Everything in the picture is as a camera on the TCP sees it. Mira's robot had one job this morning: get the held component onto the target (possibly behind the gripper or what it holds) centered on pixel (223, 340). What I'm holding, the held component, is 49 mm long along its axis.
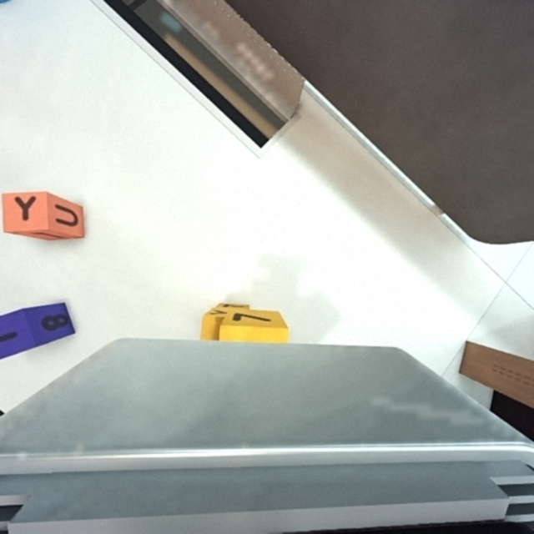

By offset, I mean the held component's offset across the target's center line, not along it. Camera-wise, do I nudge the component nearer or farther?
farther

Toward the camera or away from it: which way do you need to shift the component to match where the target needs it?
Away

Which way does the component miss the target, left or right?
right
